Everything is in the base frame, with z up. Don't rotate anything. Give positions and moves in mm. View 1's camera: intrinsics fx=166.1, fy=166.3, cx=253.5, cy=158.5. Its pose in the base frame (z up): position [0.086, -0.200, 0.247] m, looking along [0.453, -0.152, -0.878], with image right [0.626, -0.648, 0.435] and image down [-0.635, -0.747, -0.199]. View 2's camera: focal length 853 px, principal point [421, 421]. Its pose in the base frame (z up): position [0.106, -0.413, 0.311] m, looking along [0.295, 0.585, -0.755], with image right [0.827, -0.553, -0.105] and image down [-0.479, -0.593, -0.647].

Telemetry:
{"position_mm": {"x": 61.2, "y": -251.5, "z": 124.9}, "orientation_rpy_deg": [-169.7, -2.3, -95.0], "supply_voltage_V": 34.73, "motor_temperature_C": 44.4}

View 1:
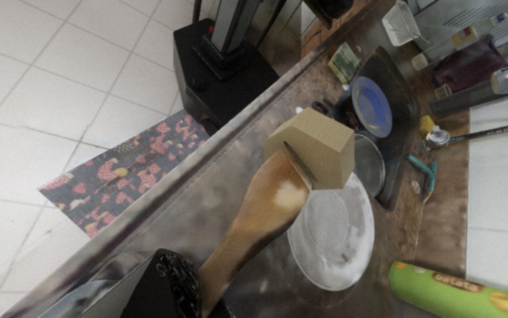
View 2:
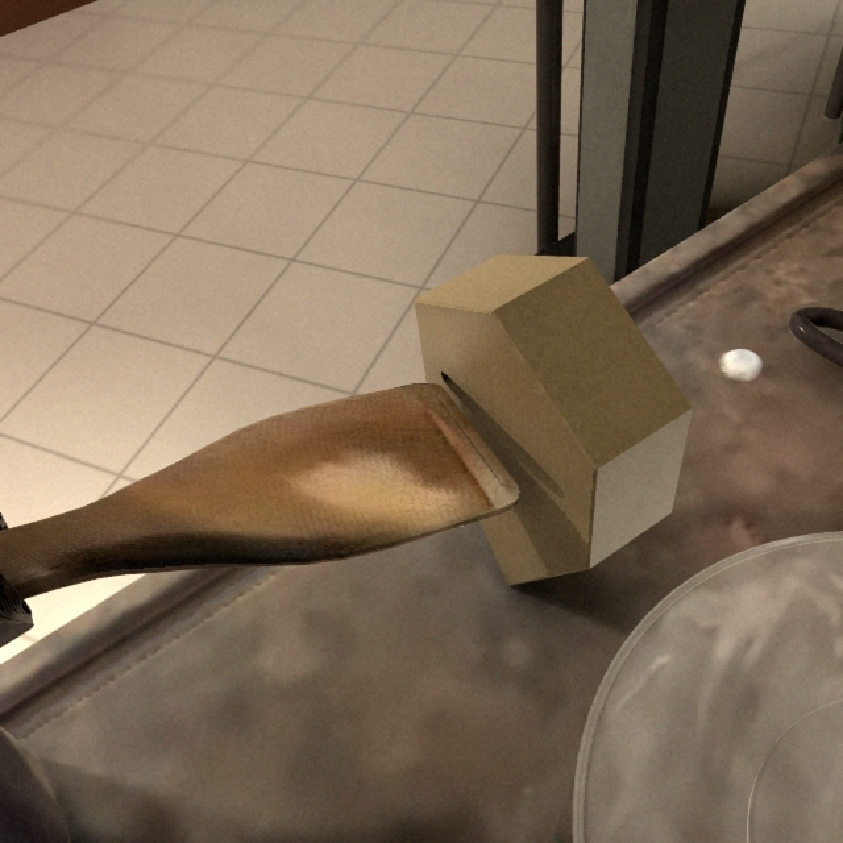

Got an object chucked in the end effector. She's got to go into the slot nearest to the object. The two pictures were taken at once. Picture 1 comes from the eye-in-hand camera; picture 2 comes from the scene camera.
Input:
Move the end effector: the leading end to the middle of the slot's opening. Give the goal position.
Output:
{"x": 68.1, "y": -252.6, "z": 123.4}

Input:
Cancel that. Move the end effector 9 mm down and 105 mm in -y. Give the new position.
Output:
{"x": 61.2, "y": -356.5, "z": 115.9}
